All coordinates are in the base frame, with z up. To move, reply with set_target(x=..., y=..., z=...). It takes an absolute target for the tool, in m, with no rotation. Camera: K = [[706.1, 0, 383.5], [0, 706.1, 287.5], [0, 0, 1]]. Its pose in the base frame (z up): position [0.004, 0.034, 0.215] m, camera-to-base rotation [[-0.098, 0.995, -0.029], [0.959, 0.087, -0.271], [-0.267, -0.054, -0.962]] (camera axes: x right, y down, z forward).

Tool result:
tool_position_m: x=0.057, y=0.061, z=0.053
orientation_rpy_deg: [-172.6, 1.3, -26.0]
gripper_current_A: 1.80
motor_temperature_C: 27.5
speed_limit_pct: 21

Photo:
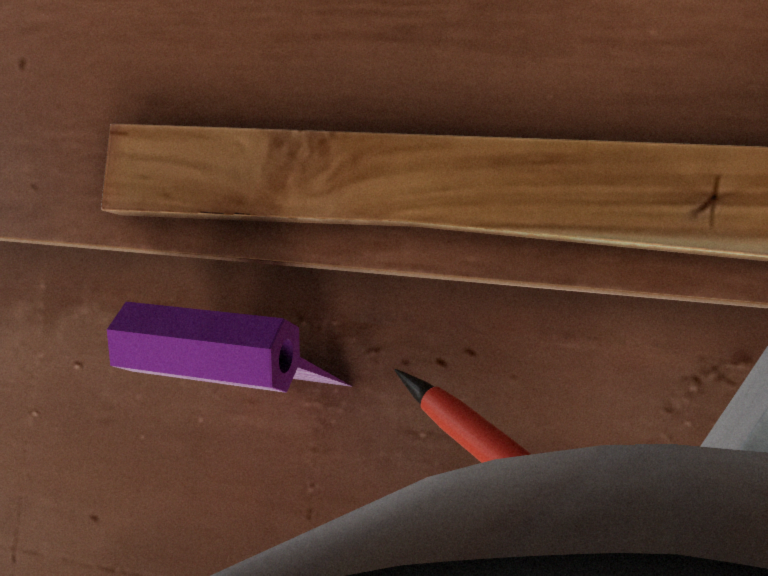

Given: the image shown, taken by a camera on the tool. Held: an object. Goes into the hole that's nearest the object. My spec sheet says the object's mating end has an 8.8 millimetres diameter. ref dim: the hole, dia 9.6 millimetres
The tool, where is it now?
x=0.057, y=0.061, z=0.053
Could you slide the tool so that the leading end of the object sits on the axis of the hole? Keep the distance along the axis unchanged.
set_target(x=0.057, y=0.061, z=0.055)
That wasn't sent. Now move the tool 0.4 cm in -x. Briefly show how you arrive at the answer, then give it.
Now at x=0.057, y=0.061, z=0.053
Move by x=-0.004, y=0.000, z=0.000
x: 0.057 - 0.004 = 0.053
y: 0.061 + 0.000 = 0.061
z: 0.053 + 0.000 = 0.053
=> set_target(x=0.053, y=0.061, z=0.053)
